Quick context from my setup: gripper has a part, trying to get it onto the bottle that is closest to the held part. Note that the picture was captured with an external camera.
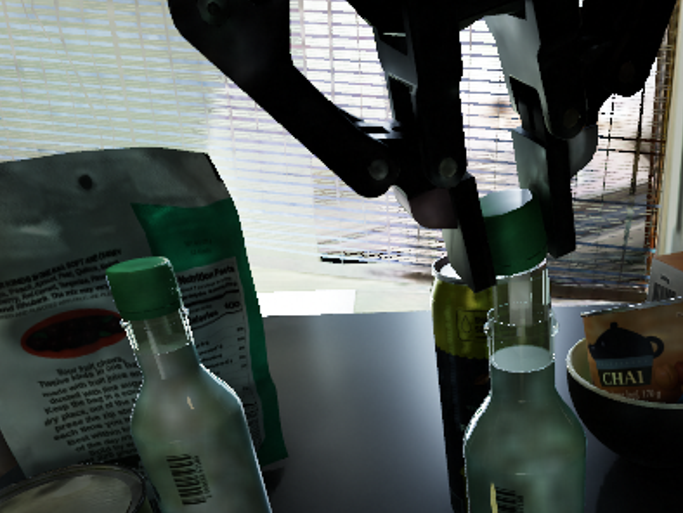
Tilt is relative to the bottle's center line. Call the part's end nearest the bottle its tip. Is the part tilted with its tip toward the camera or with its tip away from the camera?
It's tilted 9.0° with its tip away from the camera.

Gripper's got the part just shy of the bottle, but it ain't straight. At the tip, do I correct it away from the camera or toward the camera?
Toward

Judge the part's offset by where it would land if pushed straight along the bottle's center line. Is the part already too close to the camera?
Yes

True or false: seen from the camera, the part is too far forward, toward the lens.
True

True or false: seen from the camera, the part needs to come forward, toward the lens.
False

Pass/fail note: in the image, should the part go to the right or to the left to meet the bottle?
To the right

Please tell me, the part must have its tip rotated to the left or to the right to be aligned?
To the left.

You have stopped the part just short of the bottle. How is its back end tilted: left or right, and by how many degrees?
Left, 10.0°
